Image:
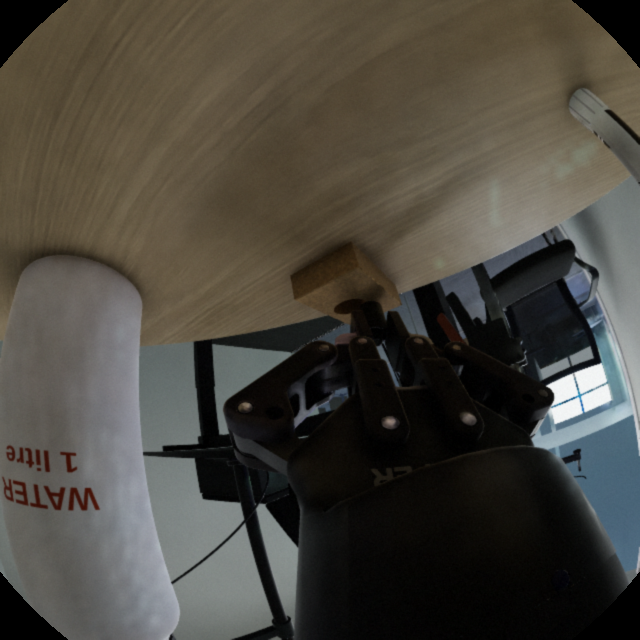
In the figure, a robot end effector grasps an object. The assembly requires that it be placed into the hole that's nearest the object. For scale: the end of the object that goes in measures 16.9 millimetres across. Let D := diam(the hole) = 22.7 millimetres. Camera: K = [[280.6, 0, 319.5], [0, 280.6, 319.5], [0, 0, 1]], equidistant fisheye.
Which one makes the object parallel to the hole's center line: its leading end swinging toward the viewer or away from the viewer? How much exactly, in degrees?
toward, 21°
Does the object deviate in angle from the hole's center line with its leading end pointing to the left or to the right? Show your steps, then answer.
Leading end at [370, 308]
20 mm back along its center line: [373, 331]
If it were straight, that would be at [378, 336]
The difference has a component of 3.6 px to the left
At about 1.57 px/mm, that's 3.6 / 1.57 = 2.3 mm
Its tail end leans asin(2.3 / 20) = 7° that way, so its leading end points to the right
Final answer: right
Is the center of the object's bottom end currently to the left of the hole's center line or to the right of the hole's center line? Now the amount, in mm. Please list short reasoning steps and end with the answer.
Leading end at [370, 308], hole at [350, 306]
Gap along the axis ≈ 6.2 mm
Pushed straight in, it lands at [368, 300]
Its miss has a component of 19.1 px to the right
Scale that way ≈ 1.46 px/mm
Offset = 19.1 / 1.46 = 13.1 mm
Final answer: right, 13.1 mm
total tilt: 21°
